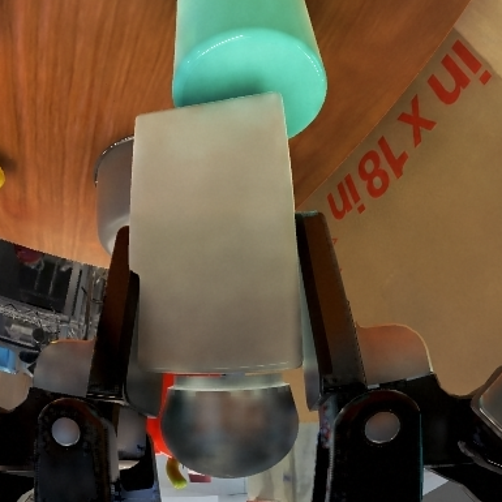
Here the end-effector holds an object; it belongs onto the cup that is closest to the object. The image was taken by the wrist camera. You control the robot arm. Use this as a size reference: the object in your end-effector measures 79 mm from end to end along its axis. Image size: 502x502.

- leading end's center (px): (221, 146)
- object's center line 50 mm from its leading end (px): (227, 342)
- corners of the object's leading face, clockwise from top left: (134, 112), (280, 87), (291, 170), (178, 186)
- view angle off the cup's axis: 42°
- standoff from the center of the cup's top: 2.4 mm
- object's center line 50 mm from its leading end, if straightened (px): (223, 340)
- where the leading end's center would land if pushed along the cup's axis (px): (221, 139)
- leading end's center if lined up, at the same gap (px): (251, 107)

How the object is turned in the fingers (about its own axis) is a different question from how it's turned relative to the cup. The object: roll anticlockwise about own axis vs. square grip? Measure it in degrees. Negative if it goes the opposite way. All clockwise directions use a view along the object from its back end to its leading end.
6

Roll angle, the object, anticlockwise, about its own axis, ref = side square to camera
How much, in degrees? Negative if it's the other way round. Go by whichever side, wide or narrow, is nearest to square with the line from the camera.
11

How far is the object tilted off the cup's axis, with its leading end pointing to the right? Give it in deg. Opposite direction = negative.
-1

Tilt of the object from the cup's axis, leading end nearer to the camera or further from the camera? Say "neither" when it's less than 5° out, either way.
neither

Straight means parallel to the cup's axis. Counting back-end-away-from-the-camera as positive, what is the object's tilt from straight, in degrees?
4 degrees

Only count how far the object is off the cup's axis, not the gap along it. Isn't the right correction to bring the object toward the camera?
Yes

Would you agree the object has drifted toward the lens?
No
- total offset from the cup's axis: 15.8 mm
